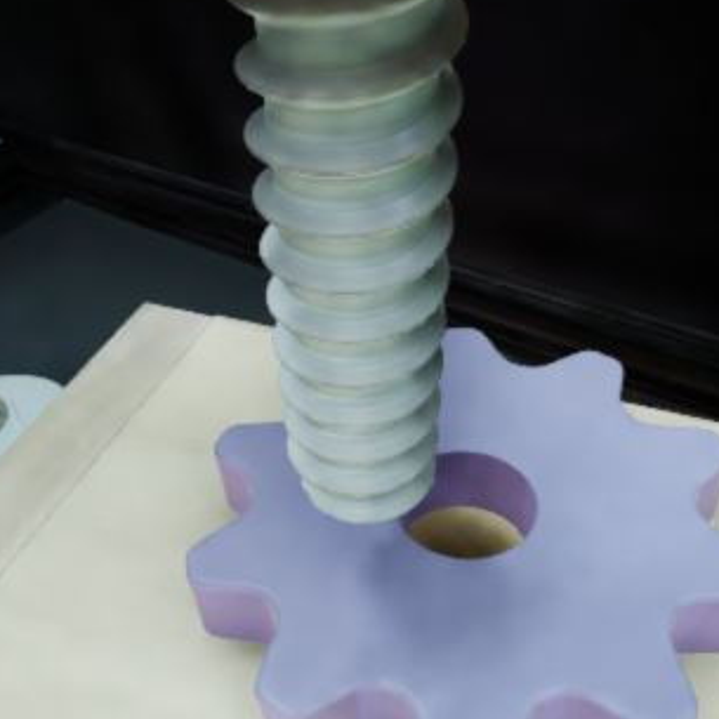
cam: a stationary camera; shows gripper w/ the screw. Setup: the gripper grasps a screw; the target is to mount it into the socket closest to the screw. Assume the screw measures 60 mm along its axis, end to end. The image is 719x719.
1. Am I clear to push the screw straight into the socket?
Not yet. Swing the screw's rear end 2° left and 5° farther from the camera, pivoting on its bottom. Move the screw 8.6 mm right and 6.0 mm farther from the camera. Then push it straight in.

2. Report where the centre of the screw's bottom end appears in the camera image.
[367, 473]

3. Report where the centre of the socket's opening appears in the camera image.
[465, 501]

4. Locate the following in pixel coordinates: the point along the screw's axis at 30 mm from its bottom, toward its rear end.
[359, 155]

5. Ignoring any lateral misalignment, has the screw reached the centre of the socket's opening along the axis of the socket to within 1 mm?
No

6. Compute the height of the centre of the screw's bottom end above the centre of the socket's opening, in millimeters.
10.6 mm

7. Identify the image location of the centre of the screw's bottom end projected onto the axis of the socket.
[468, 421]

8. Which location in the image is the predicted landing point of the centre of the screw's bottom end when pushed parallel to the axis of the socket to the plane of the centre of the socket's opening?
[373, 551]
